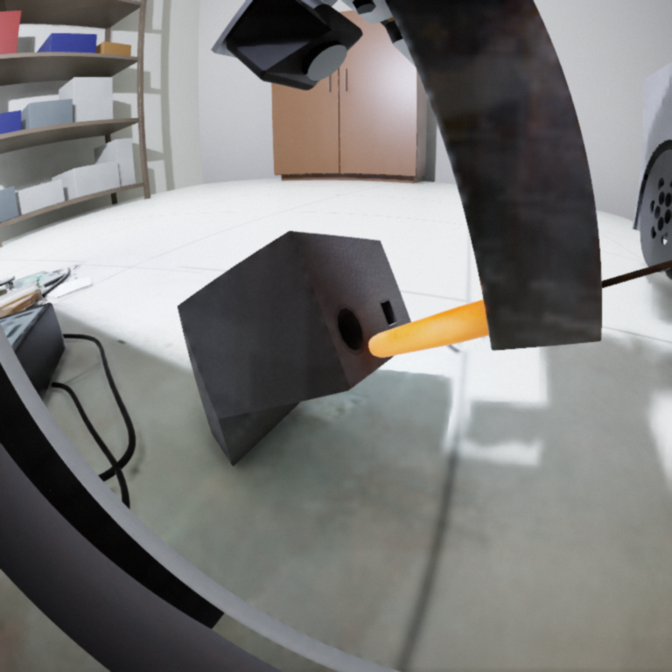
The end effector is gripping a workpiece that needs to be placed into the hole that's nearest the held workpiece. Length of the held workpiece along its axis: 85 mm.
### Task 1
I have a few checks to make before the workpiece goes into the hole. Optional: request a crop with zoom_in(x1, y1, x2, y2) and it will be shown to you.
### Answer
zoom_in(290, 260, 470, 440)
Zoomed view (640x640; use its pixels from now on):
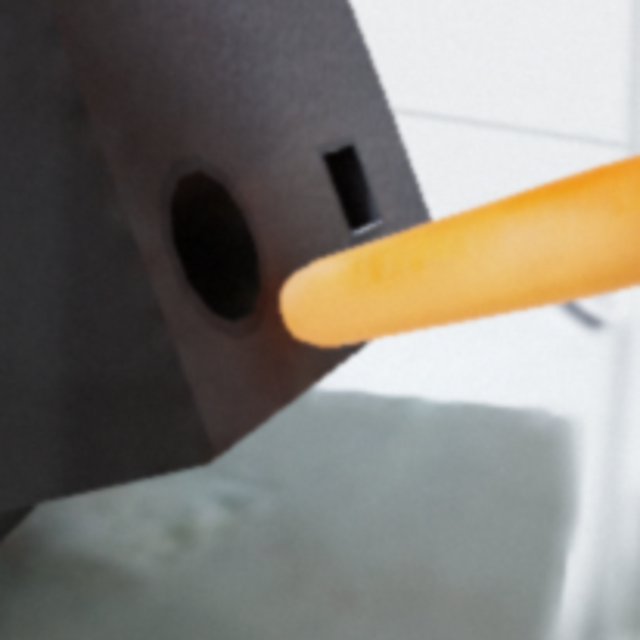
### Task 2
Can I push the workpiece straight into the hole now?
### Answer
Not yet. Tilt the workpiece's back end 2 degrees toward the top of the picture and 4 degrees to the far side, pivoting on its leading end. Shift the workpiece 6.8 mm toward the top of the picture and 6.6 mm to the near side. Then push it straight in.
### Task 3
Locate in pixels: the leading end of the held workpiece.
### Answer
(297, 310)
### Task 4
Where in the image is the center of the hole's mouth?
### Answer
(217, 245)
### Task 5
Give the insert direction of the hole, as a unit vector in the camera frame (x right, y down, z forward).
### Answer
[-0.80, 0.28, 0.53]
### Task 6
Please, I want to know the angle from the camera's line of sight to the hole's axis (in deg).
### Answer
61 degrees
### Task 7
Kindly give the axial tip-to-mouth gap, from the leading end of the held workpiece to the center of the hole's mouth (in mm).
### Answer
1.4 mm
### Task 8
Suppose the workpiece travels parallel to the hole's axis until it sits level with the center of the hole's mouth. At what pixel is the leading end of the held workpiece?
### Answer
(282, 315)
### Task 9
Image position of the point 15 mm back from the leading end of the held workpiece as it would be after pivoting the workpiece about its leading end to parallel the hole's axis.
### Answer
(467, 257)
